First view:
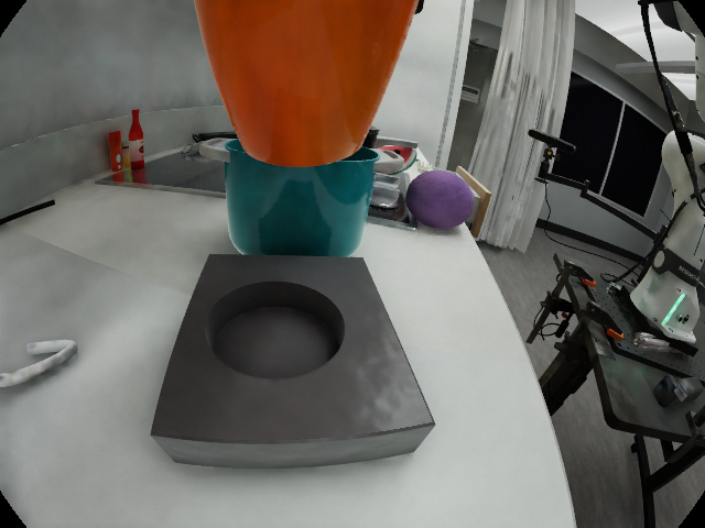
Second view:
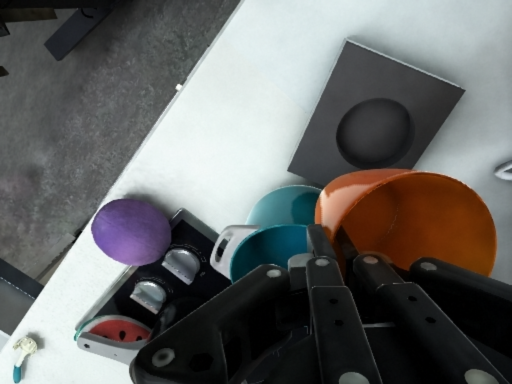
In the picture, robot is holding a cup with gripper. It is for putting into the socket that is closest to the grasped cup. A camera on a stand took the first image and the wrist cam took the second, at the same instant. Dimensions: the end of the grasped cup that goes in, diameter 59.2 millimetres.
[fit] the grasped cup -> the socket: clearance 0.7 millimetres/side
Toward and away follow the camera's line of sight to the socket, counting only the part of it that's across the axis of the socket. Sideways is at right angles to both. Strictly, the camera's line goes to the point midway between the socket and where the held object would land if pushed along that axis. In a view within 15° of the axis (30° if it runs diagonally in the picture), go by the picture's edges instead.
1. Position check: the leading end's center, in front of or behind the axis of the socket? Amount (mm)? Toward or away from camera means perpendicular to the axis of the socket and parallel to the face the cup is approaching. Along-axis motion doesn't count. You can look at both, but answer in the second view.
Behind, 19.1 mm
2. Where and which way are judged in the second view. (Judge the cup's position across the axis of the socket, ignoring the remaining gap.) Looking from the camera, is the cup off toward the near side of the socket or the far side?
Far side
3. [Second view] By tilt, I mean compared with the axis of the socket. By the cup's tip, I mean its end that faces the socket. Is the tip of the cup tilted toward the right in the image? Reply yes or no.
no
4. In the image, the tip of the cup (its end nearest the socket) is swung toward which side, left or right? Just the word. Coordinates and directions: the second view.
left
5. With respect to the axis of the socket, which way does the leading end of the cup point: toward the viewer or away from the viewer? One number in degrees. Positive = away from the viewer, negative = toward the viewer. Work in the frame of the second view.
11
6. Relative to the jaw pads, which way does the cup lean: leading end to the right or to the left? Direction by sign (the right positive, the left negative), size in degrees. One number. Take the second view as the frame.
-4
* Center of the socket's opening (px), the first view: [274, 321]
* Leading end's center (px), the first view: [302, 136]
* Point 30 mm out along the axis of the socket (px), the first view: [274, 261]
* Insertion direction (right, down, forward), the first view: [-0.14, 0.85, 0.50]
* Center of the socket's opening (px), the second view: [374, 135]
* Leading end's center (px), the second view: [352, 210]
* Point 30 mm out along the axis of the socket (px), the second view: [380, 149]
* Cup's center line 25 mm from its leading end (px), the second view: [367, 221]
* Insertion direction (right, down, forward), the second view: [0.16, -0.48, 0.86]
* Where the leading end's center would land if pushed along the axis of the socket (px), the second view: [345, 166]
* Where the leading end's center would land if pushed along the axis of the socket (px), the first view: [292, 278]
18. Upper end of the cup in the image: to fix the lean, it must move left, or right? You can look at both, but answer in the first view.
right
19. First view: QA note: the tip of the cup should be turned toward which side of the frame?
Left
